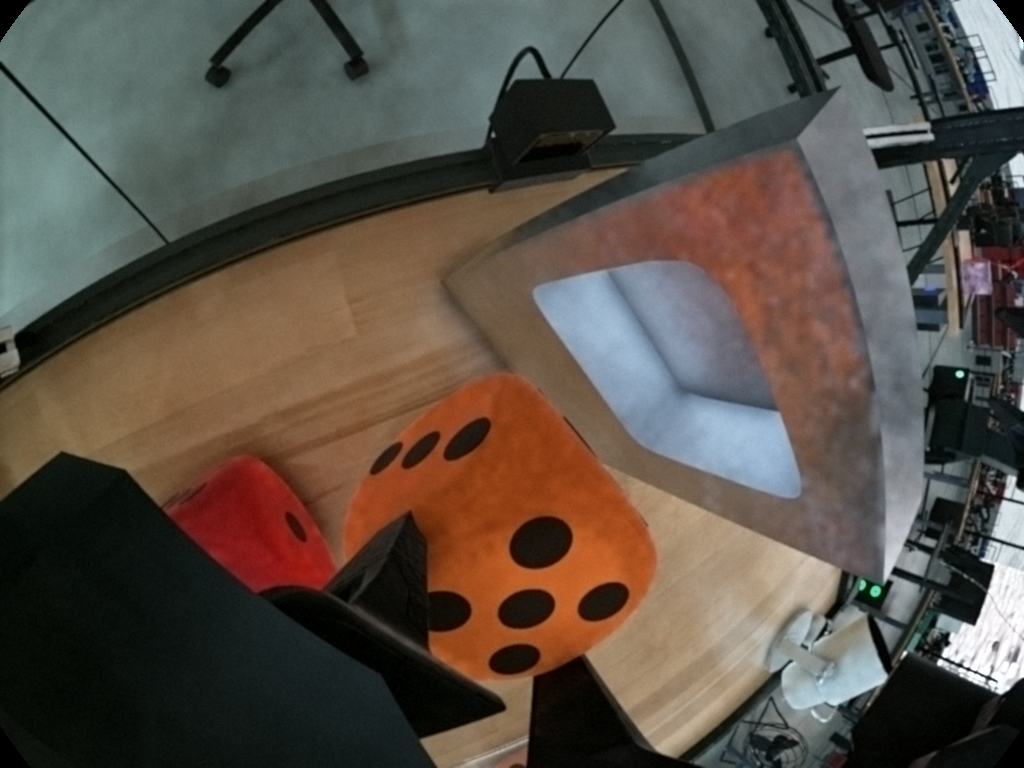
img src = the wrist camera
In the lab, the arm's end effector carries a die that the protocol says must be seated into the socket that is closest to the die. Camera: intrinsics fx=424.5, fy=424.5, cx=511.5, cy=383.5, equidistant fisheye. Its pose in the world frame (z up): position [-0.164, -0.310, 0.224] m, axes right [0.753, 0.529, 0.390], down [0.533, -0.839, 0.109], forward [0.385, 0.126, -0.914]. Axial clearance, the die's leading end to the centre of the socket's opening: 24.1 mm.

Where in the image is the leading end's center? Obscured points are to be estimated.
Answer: (592, 456)

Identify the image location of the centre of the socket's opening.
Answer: (661, 387)

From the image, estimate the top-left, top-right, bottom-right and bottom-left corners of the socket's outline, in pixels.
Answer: (522, 287), (708, 250), (808, 507), (637, 446)

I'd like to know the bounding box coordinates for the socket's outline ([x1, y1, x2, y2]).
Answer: [522, 250, 808, 507]

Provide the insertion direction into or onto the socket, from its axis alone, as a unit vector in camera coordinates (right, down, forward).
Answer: [0.70, -0.68, 0.22]

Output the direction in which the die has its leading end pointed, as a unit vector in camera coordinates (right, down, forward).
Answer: [0.78, -0.62, -0.01]

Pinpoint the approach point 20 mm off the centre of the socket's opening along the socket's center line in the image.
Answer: (620, 434)

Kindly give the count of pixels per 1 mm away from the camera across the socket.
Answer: 1.4

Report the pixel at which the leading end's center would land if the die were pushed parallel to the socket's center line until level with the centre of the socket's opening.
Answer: (636, 407)

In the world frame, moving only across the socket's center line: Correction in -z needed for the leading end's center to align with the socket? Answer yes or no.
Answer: no

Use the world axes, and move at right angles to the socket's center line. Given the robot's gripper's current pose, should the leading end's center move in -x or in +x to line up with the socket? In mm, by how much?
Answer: -x, 13 mm

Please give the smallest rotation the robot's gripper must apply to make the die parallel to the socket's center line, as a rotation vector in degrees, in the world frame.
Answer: [-14, 4, 1]

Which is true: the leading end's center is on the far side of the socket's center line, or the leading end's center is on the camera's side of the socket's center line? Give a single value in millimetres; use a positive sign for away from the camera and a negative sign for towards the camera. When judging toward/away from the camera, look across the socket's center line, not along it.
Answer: 26

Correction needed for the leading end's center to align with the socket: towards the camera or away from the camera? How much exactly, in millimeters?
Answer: towards, 26 mm

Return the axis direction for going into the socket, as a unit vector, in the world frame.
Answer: [0.25, 0.97, 0.00]

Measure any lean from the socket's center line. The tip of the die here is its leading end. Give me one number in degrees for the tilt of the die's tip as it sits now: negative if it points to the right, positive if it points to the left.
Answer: -9°

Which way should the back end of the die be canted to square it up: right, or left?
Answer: It should be canted right.

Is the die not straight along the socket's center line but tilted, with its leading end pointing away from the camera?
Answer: no

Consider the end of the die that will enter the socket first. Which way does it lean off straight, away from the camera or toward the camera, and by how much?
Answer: Toward the camera, 11°

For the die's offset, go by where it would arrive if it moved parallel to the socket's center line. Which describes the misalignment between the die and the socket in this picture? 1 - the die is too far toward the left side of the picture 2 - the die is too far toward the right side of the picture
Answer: 1
